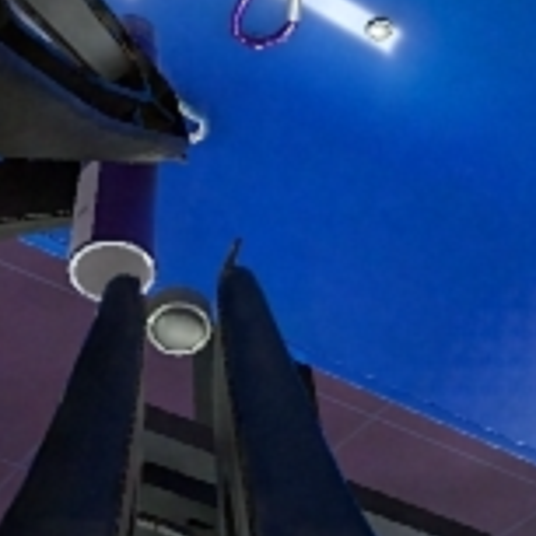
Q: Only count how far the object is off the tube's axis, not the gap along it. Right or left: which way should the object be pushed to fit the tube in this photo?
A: It should be pushed to the left.
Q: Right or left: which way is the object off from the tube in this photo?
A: It's off to the right.
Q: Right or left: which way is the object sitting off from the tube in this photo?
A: right
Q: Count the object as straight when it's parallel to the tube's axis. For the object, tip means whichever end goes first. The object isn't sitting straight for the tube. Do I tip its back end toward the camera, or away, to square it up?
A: Away
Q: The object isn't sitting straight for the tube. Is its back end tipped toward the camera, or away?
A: Toward
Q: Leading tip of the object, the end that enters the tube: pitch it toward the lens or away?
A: Toward the lens
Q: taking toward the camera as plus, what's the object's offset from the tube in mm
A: +2.8 mm
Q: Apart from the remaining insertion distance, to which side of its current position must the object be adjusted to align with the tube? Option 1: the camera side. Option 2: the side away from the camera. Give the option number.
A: 2
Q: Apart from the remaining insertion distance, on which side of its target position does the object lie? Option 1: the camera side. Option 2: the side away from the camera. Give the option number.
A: 1
